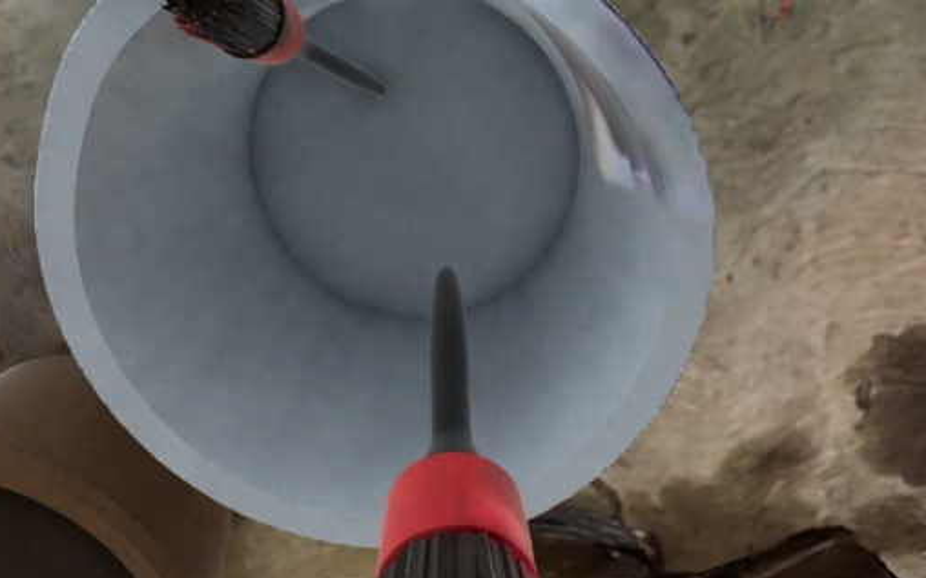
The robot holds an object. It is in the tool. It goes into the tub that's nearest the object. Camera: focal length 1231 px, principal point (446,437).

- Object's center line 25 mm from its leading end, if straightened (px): (439,299)
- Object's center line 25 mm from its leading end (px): (447,302)
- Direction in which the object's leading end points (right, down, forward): [-0.01, -0.49, 0.87]
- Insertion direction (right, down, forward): [0.08, -0.45, 0.89]
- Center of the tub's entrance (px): (370,257)
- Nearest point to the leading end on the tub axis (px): (362,275)

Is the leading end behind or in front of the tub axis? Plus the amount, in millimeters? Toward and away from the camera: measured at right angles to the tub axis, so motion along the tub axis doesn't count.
In front, 10.2 mm
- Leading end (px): (446,272)
